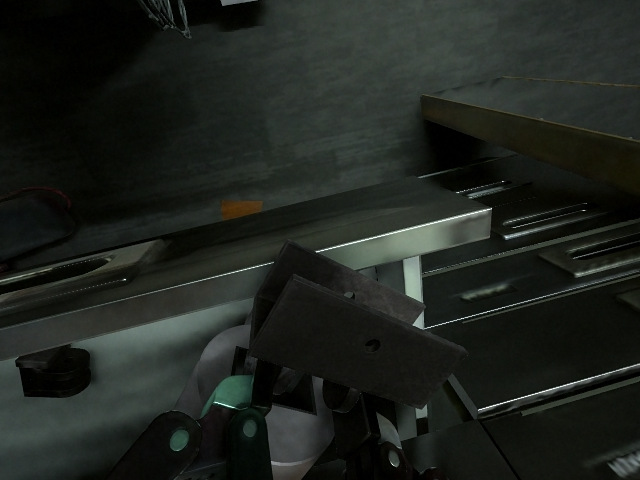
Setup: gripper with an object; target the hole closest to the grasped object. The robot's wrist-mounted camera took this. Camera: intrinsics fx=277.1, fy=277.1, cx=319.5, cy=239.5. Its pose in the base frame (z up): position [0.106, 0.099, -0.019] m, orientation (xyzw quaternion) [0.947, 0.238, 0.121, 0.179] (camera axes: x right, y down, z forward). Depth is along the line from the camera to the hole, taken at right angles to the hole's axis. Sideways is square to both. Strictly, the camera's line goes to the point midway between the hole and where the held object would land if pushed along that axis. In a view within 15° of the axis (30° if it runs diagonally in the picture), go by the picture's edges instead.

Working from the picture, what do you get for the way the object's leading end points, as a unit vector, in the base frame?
[-0.01, -1.00, 0.06]
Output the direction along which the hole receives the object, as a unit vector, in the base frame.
[0.00, -1.00, 0.00]
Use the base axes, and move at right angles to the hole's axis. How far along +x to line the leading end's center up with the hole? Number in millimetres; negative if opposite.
-2.1
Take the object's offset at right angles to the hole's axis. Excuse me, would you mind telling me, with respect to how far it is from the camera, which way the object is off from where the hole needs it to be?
Too near the camera
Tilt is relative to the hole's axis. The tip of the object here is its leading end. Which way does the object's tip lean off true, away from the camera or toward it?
Toward
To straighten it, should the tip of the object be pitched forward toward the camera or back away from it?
The tip should be pitched back away from the camera.
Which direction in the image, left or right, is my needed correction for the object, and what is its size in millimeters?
Left, 12.3 mm
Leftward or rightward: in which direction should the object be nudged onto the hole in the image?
Leftward
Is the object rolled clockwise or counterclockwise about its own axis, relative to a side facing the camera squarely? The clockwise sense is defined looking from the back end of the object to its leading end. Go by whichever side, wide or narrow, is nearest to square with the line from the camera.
counterclockwise
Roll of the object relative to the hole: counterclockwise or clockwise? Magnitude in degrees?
clockwise, 1°
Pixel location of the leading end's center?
(298, 391)
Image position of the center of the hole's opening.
(274, 379)
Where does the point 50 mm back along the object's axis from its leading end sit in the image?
(358, 301)
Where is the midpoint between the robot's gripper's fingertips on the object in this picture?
(306, 348)
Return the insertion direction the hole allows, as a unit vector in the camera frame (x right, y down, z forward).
[-0.49, 0.82, 0.28]
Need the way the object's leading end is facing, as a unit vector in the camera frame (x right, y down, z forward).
[-0.49, 0.84, 0.22]
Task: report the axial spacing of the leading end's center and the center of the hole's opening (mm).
19.1 mm
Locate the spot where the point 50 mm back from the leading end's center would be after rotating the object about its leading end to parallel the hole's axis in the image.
(359, 304)
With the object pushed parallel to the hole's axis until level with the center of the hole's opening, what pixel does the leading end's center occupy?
(279, 418)
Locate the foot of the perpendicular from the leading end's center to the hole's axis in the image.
(291, 353)
